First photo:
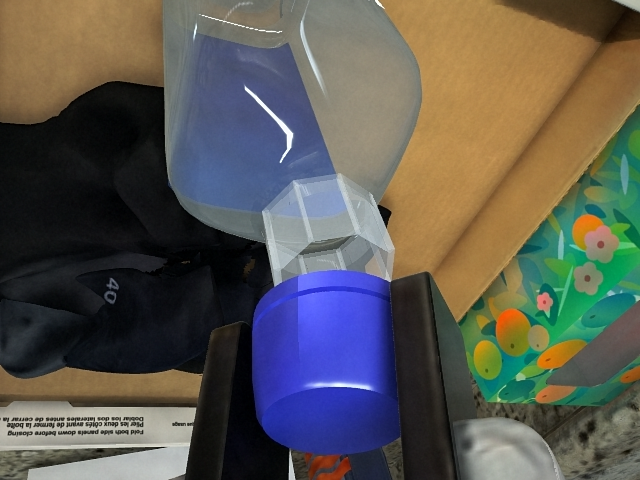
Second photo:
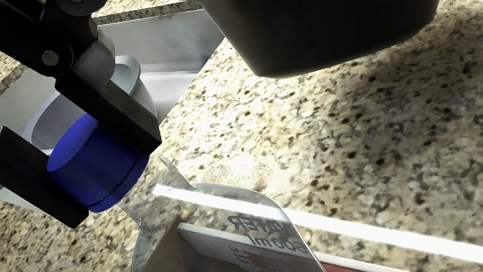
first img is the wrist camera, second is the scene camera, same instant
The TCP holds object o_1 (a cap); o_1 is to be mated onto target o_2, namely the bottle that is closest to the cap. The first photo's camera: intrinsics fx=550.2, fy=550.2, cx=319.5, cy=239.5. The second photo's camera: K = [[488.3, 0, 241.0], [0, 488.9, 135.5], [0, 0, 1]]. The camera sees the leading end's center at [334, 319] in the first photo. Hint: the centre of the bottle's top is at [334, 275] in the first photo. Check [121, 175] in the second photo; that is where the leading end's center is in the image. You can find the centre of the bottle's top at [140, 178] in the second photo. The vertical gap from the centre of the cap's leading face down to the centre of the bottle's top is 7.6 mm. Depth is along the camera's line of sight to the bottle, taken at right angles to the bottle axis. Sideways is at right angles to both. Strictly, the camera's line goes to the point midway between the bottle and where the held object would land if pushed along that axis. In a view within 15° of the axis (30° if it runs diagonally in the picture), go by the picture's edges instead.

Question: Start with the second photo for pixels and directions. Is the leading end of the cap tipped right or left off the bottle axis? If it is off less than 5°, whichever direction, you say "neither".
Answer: Right
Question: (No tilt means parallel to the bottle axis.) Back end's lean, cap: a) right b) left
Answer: b
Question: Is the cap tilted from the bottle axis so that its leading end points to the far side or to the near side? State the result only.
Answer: Near side
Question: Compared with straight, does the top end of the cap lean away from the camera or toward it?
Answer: away
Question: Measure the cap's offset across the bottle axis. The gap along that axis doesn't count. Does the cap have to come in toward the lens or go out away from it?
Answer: out
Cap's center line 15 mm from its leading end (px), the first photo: [335, 388]
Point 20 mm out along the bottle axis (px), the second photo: [107, 143]
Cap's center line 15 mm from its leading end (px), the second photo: [88, 150]
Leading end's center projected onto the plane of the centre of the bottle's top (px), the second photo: [133, 188]
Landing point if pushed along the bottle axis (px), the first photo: [326, 289]
